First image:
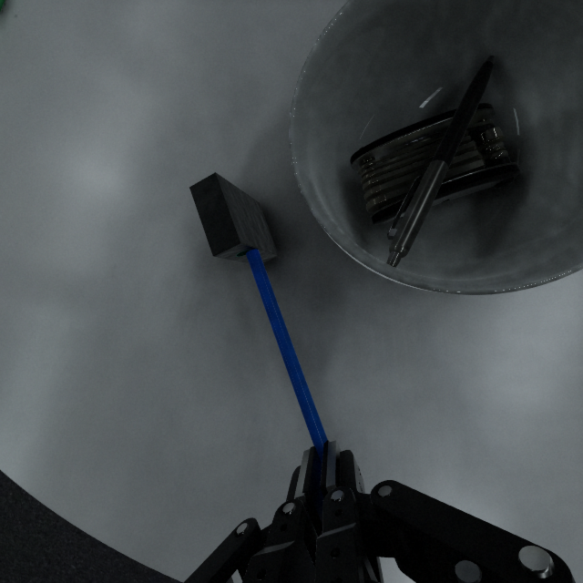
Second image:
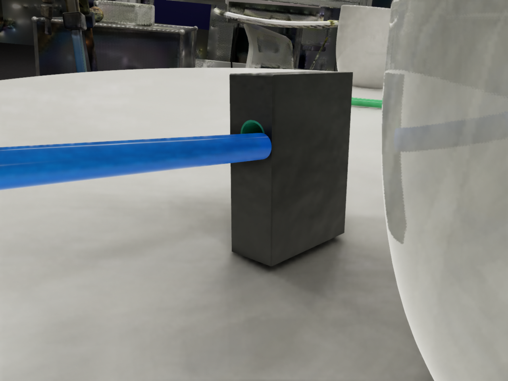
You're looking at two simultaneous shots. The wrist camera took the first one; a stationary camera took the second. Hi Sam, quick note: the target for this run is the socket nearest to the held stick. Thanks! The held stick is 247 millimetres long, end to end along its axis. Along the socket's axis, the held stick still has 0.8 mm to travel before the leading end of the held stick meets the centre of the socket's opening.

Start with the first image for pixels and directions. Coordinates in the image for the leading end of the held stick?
(252, 252)
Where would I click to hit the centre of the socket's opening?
(243, 253)
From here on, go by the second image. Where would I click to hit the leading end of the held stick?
(261, 146)
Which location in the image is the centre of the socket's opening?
(252, 136)
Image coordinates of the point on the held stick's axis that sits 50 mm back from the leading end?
(116, 159)
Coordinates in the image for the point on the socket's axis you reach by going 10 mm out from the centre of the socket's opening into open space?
(229, 140)
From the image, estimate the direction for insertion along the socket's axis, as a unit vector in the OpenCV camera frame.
[0.68, -0.19, 0.70]
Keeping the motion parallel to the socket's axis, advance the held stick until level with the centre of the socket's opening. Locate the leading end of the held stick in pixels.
(263, 145)
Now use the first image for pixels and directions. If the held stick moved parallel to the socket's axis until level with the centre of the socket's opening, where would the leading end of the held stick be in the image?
(251, 250)
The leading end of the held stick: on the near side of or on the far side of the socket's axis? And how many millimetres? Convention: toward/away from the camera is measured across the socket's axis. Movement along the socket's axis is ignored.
far side, 0.6 mm
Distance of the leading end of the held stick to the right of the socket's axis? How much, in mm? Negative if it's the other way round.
4.9
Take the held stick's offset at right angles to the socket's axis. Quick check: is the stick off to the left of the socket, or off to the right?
It's off to the right.
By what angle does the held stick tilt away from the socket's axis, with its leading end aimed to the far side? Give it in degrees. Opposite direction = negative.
5
